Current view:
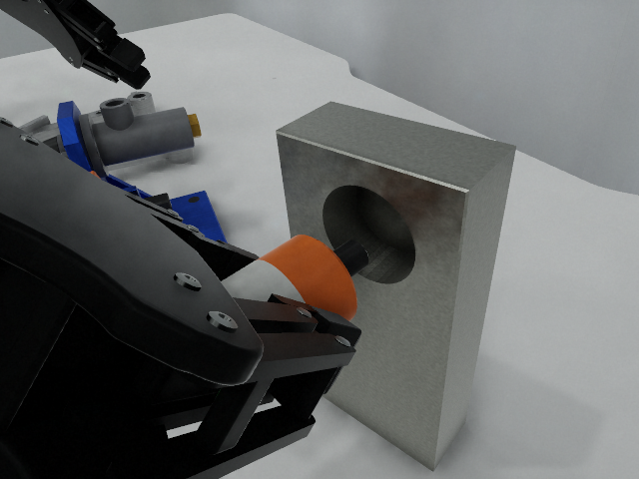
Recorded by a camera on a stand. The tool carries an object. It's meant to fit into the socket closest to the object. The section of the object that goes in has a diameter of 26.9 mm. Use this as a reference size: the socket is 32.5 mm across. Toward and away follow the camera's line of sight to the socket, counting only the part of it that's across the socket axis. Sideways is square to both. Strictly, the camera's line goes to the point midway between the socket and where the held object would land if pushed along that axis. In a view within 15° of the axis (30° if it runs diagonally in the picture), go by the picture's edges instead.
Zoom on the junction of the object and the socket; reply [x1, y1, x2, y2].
[250, 130, 470, 350]
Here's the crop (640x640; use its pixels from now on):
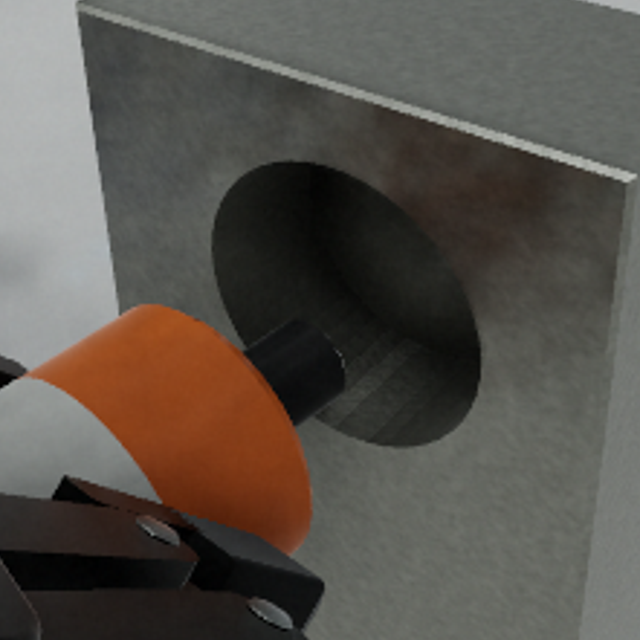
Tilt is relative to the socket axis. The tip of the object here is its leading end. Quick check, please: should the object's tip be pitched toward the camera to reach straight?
No
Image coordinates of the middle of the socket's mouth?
(338, 309)
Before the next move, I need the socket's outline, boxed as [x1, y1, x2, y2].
[212, 160, 481, 447]
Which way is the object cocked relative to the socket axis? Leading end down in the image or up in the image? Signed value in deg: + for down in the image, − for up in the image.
5
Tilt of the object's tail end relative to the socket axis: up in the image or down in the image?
up
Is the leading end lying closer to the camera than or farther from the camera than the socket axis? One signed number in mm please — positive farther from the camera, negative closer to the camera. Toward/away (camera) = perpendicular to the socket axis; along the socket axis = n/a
1.7
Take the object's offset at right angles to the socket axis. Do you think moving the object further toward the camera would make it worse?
No
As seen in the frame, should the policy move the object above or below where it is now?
Above
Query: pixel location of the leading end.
(316, 357)
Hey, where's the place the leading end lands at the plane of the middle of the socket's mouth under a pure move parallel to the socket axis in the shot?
(343, 333)
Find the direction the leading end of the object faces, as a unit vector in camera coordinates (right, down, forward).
[0.74, -0.47, 0.49]
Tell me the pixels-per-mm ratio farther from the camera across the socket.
6.5
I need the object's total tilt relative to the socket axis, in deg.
8
